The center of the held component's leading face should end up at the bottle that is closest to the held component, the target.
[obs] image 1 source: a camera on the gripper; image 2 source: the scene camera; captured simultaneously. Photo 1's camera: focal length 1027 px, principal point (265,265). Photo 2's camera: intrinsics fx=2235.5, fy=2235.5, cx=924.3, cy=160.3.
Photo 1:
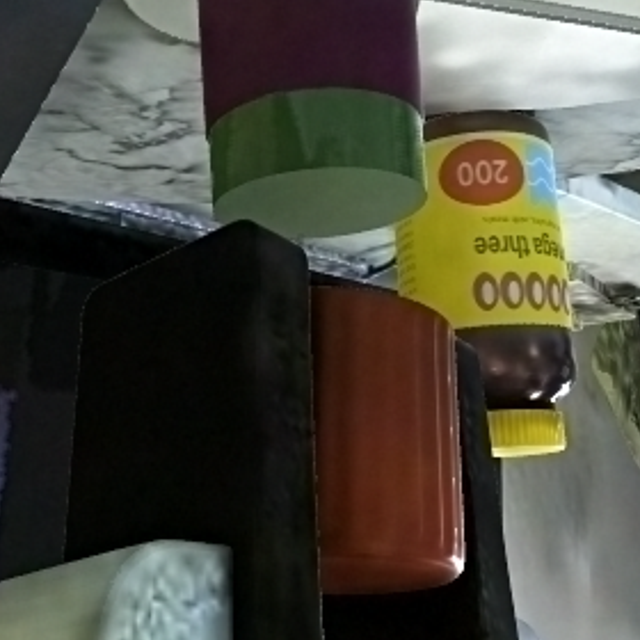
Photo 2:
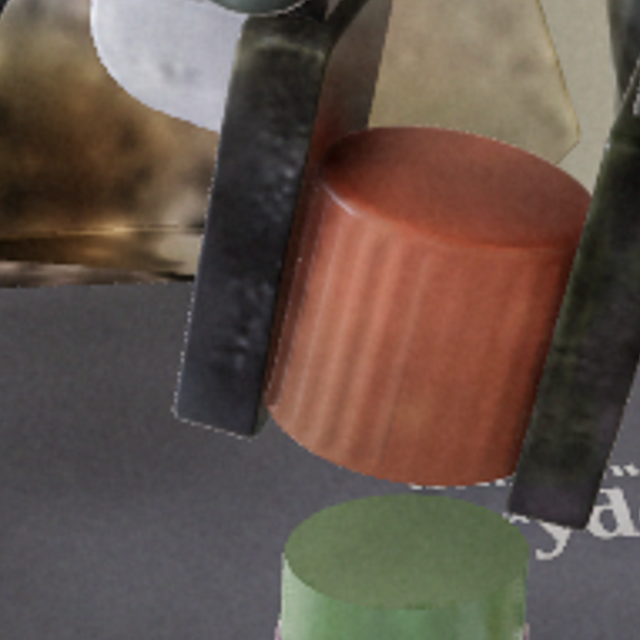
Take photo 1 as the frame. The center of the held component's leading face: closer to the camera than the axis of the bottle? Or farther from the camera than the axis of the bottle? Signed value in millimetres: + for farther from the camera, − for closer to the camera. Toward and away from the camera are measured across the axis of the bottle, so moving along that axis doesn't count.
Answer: 2

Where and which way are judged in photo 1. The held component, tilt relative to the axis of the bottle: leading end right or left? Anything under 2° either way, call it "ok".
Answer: Right

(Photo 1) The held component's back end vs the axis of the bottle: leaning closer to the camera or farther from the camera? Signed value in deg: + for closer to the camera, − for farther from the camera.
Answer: 9.9
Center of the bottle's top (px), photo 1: (319,207)
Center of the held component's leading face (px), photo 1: (325,336)
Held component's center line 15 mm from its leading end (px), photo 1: (323,496)
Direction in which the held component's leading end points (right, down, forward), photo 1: [0.04, -0.90, 0.43]
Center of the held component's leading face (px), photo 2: (406,411)
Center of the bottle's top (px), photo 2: (408,548)
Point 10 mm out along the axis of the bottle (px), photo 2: (414,443)
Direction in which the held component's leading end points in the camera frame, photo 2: [-0.30, 0.89, 0.33]
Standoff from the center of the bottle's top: 12 mm
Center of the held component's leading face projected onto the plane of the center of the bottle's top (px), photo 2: (399,541)
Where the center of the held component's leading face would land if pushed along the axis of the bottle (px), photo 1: (317,212)
